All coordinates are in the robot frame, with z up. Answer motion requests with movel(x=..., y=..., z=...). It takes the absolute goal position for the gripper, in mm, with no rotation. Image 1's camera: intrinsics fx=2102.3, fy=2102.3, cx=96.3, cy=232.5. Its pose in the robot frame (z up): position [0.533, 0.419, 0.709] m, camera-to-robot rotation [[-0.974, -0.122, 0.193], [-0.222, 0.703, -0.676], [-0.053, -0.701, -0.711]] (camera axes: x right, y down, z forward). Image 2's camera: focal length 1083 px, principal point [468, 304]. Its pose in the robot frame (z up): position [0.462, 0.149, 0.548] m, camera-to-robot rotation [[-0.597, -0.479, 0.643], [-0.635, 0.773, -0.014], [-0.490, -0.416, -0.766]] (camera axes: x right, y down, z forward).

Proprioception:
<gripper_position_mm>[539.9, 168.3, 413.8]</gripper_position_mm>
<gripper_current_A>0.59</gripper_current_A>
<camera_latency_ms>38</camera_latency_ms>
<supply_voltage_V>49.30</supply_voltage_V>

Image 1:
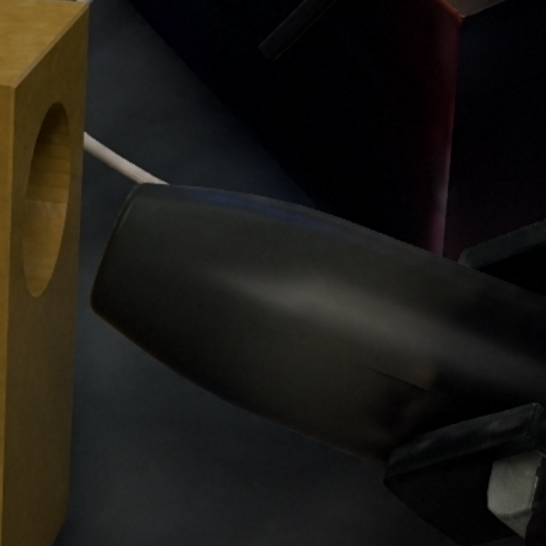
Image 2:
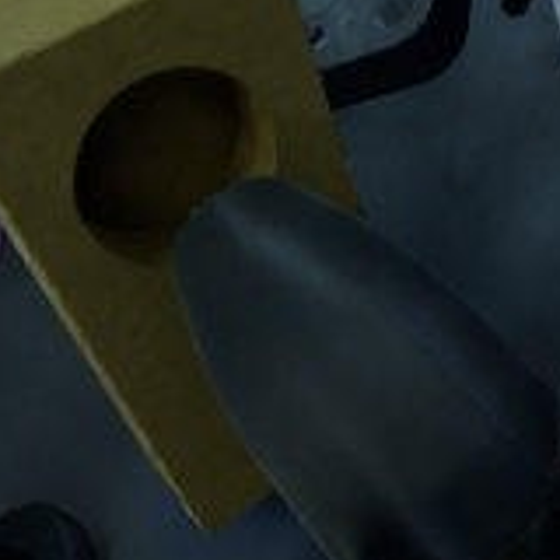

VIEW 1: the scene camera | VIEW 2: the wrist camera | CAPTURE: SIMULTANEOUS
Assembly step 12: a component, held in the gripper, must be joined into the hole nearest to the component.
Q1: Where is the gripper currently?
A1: [539.9, 168.3, 413.8]
